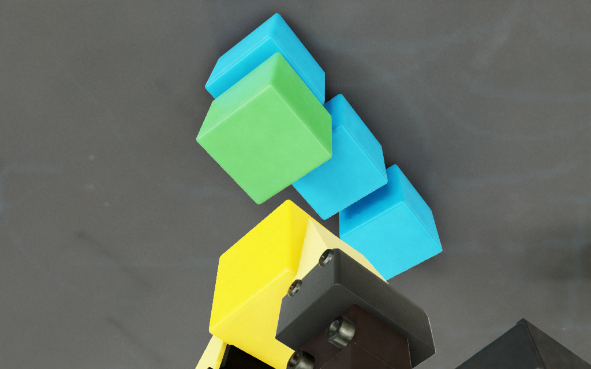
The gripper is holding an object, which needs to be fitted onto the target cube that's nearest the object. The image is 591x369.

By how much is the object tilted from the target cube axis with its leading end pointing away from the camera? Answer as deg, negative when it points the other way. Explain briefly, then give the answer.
Leading end at (289, 255)
10 mm back along its center line: (289, 278)
If it were straight, that would be at (287, 277)
The difference has a component of 0.9 px farther from the camera
At about 2.7 px/mm, that's 0.9 / 2.7 = 0.3 mm
Its tail end leans asin(0.3 / 10) = 2° that way, so its leading end points closer to the camera
Final answer: -2

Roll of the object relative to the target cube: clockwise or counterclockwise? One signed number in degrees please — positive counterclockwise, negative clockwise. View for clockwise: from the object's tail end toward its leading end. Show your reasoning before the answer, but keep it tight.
Across its leading end, its midline runs from (252, 227) to (324, 280)
Matched to the target cube, that would run from (257, 223) to (319, 284)
So it's rolled about 8° counterclockwise
Final answer: +8

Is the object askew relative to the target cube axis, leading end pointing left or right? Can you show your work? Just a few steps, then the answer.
Leading end at (289, 255)
10 mm back along its center line: (289, 278)
If it were straight, that would be at (287, 277)
The difference has a component of 2.2 px right
At about 3.52 px/mm, that's 2.2 / 3.52 = 0.6 mm
Its tail end leans asin(0.6 / 10) = 3° that way, so its leading end points left
Final answer: left

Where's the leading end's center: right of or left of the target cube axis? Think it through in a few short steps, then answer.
Leading end at (289, 255), target cube at (332, 175)
Gap along the axis ≈ 47.7 mm
Pushed straight on, it lands at (296, 174)
Its miss has a component of 35.8 px left
Scale that way ≈ 2.7 px/mm
Offset = 35.8 / 2.7 = 13.3 mm
Final answer: left

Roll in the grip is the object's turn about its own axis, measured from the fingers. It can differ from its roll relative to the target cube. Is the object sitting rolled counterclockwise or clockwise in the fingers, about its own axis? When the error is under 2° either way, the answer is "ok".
clockwise
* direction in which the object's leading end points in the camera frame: [-0.01, -0.55, 0.84]
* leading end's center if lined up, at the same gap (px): (333, 256)
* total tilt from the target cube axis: 4°
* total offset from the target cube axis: 13.2 mm
